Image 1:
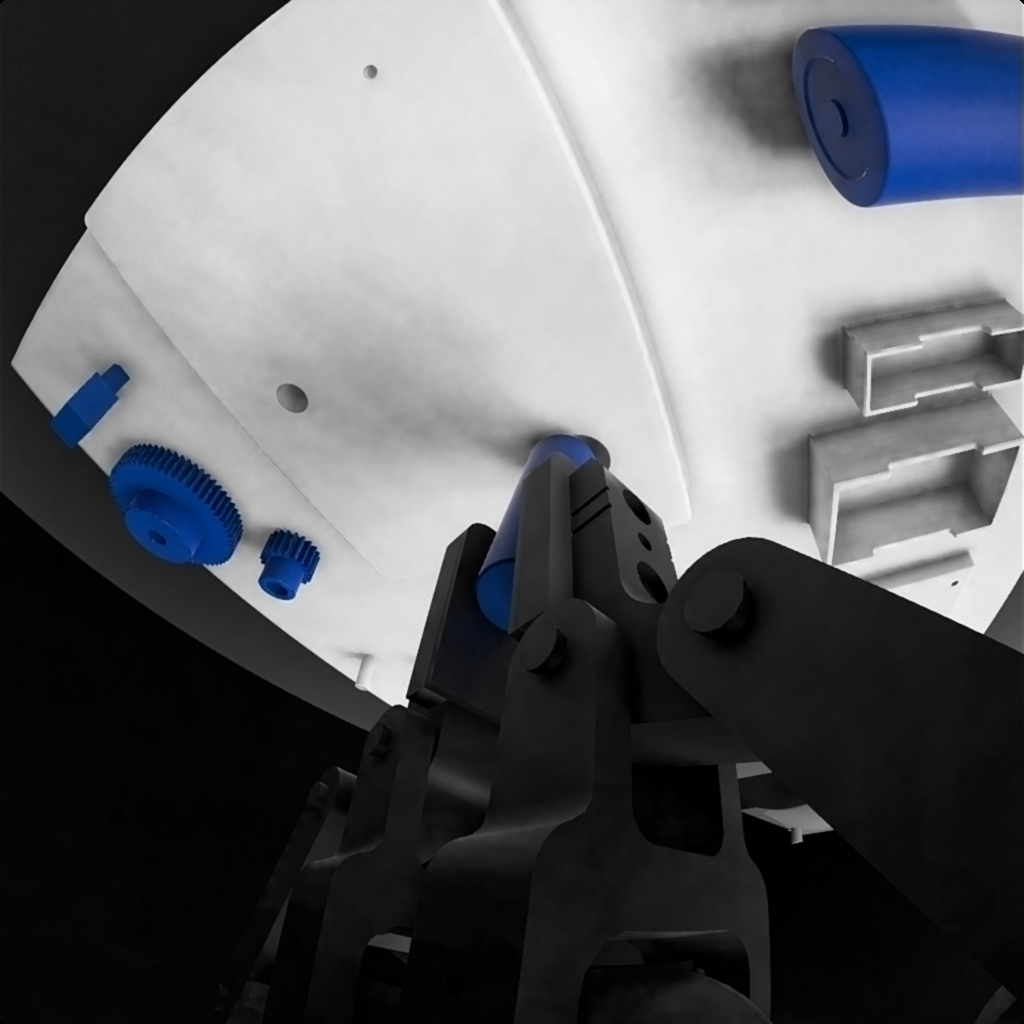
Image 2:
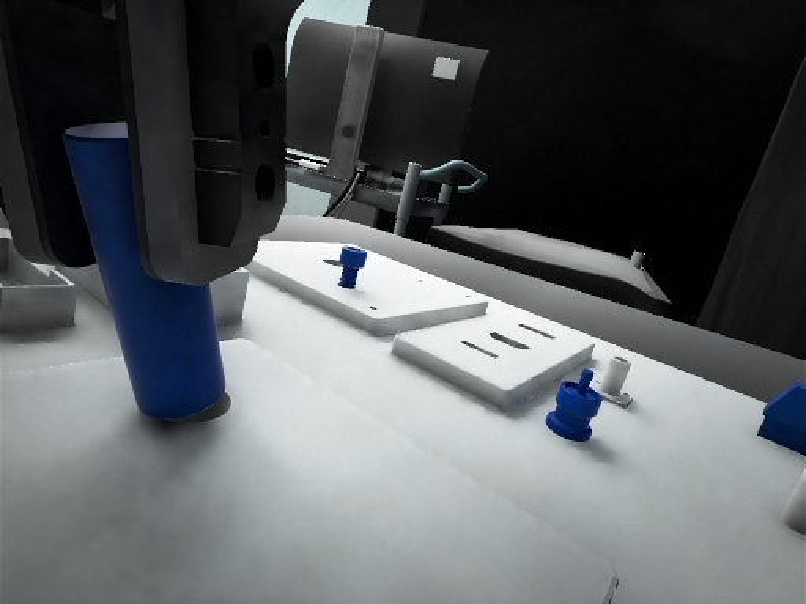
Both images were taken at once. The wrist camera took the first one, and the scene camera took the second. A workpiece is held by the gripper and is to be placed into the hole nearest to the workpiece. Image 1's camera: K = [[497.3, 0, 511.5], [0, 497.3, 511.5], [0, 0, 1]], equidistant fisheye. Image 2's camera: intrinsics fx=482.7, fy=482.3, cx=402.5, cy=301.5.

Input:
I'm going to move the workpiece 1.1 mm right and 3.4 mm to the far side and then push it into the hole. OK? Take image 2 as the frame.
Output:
Not yet. Tilt the workpiece's back end 15.1 degrees right and 8.6 degrees to the far side, pivoting on its leading end. Then make that move, and slide it straight in.
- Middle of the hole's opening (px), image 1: [575, 461]
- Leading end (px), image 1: [562, 465]
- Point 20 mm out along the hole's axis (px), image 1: [573, 523]
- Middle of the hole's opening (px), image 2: [187, 399]
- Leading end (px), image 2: [182, 392]
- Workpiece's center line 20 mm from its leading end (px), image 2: [163, 303]
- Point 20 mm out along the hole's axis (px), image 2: [201, 308]
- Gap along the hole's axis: 3.4 mm
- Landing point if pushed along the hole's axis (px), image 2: [180, 408]
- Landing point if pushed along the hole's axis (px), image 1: [563, 455]

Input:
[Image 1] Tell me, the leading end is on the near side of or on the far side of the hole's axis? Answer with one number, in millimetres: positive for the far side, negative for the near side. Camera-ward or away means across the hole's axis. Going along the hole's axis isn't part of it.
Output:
-1.8

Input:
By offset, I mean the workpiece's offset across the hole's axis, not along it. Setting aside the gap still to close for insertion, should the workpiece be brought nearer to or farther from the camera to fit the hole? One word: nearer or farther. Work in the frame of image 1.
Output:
farther
